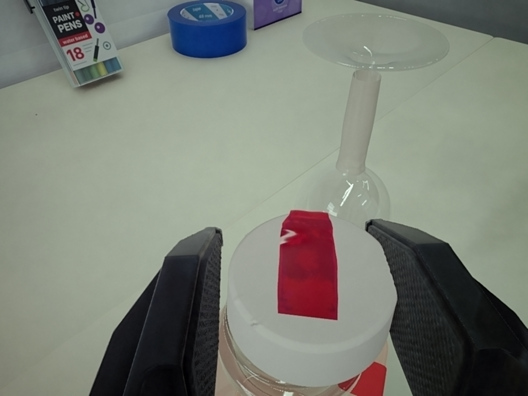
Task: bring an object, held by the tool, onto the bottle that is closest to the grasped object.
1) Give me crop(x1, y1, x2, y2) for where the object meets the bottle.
crop(170, 86, 480, 396)
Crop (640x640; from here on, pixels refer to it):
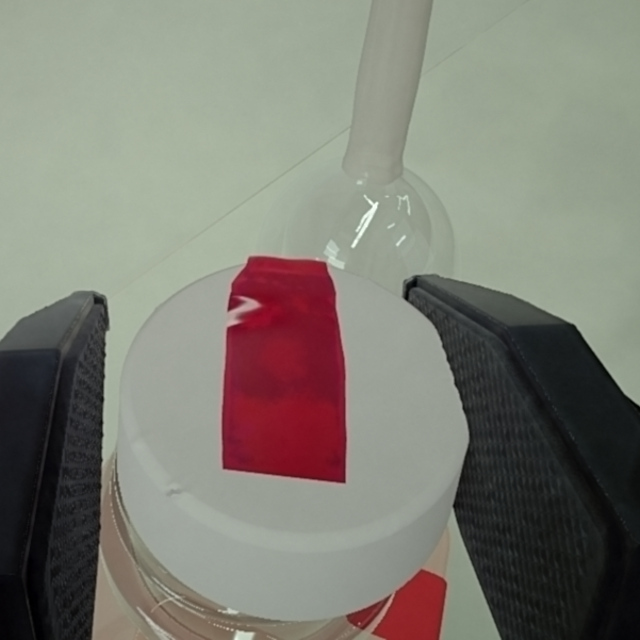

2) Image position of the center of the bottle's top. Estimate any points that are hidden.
(256, 454)

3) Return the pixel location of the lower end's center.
(284, 450)

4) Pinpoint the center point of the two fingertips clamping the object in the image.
(274, 295)

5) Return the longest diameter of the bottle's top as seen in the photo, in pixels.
292 px

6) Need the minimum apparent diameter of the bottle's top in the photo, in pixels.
250 px

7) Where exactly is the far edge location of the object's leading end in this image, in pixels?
(296, 323)

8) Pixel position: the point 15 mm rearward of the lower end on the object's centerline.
(293, 375)

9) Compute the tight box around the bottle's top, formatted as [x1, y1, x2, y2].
[112, 342, 402, 597]

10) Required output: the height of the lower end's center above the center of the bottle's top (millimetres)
2 mm

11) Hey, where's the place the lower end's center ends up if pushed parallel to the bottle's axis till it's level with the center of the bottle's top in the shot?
(283, 459)

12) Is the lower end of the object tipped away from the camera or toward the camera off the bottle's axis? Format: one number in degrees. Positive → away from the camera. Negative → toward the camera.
1

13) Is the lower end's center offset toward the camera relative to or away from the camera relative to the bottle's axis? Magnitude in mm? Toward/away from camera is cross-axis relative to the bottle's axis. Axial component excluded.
0 mm

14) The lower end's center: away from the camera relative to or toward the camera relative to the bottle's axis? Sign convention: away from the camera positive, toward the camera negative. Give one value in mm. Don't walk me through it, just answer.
0

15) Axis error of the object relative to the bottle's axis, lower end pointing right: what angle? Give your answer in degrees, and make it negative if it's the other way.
0

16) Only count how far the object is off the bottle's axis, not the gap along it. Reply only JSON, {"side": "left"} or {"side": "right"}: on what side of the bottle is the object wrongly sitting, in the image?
{"side": "right"}

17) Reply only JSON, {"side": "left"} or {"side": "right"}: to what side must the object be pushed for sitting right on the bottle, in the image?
{"side": "left"}
